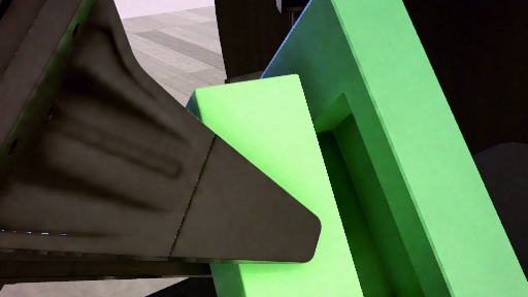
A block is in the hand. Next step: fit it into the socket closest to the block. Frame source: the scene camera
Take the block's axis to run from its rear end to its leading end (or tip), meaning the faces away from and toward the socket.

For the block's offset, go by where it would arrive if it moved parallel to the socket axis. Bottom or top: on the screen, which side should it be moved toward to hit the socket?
bottom
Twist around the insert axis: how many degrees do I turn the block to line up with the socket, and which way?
5°, counterclockwise
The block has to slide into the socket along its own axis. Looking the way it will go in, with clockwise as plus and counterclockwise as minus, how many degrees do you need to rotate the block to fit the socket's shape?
-5°
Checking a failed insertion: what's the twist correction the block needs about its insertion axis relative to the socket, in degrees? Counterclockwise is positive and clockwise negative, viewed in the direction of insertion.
5°
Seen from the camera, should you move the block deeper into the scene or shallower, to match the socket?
Deeper
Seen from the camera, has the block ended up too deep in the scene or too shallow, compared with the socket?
Too shallow
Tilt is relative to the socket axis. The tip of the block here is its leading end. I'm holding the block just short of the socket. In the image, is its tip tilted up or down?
Down
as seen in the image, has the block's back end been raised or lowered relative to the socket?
it's been raised.
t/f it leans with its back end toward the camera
false
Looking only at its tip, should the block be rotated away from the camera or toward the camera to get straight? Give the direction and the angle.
Away from the camera, 2°
